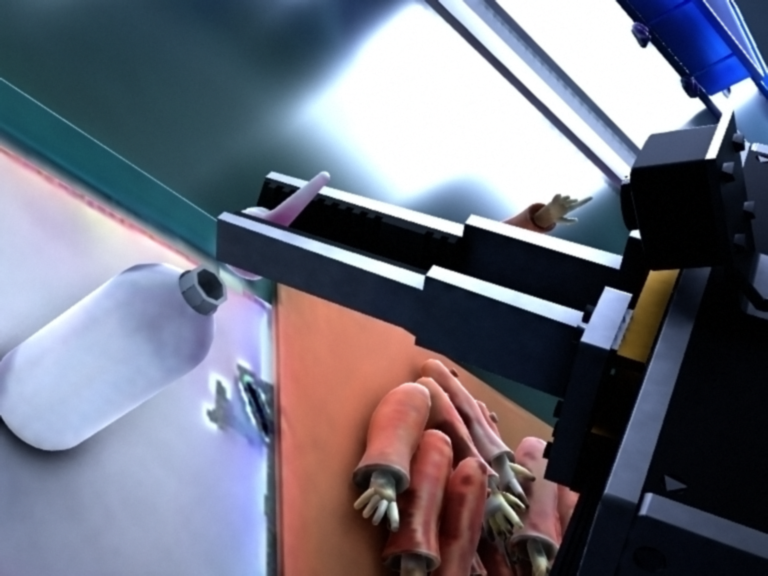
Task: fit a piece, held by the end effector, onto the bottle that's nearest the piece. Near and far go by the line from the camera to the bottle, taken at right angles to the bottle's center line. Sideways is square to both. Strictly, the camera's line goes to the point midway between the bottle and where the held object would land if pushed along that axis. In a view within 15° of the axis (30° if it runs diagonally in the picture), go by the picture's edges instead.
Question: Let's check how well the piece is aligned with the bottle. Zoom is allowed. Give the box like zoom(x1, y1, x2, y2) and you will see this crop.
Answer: zoom(130, 130, 390, 390)
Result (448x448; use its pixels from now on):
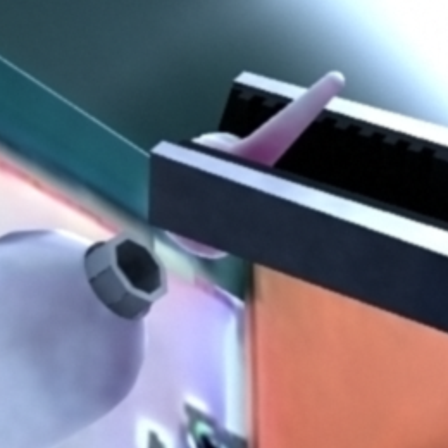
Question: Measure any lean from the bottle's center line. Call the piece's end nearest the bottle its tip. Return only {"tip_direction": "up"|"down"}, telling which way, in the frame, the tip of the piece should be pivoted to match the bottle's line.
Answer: {"tip_direction": "up"}
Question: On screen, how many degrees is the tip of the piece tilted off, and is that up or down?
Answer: 6.9°, down
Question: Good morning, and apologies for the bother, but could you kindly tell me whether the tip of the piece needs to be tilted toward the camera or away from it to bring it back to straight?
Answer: Toward
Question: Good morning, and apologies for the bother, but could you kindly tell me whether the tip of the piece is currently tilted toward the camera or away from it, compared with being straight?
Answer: Away
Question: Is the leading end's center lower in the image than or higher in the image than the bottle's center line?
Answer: higher
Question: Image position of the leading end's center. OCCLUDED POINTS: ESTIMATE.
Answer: (191, 215)
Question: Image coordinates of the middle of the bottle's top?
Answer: (138, 266)
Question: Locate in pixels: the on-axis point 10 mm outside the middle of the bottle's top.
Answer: (182, 236)
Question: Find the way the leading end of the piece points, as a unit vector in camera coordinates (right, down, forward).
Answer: [-0.67, 0.55, 0.50]
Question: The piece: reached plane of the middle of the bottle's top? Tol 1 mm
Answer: no
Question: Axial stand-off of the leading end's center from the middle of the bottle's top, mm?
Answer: 13.2 mm
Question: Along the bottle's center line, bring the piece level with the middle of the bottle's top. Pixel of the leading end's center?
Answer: (133, 256)
